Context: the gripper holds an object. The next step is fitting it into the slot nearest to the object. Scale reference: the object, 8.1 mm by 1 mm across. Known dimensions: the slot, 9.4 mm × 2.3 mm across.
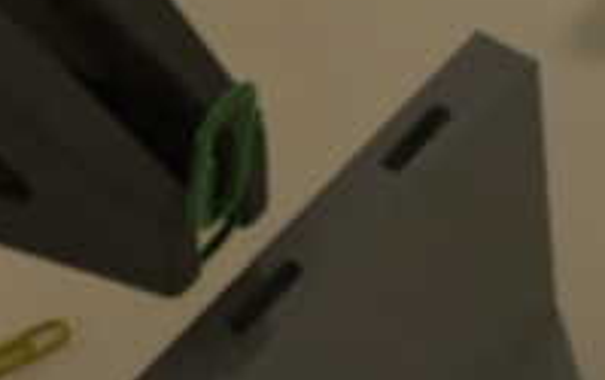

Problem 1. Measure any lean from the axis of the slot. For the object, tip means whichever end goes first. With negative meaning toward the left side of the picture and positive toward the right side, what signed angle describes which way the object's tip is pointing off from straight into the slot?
-10°
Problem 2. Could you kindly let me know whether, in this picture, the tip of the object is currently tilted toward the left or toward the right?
The tip is tilted toward the left.
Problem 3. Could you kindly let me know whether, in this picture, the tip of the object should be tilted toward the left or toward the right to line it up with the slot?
The tip should be tilted toward the right.
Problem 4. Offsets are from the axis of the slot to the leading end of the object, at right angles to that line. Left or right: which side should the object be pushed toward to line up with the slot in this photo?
right
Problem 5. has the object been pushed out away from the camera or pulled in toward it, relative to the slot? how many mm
pushed out away from the camera, 2.1 mm
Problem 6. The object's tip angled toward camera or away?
away
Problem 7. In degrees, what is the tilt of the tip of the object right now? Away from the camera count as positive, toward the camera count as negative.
+14°
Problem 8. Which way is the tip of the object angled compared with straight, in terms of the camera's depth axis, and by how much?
Away from the camera, 14°
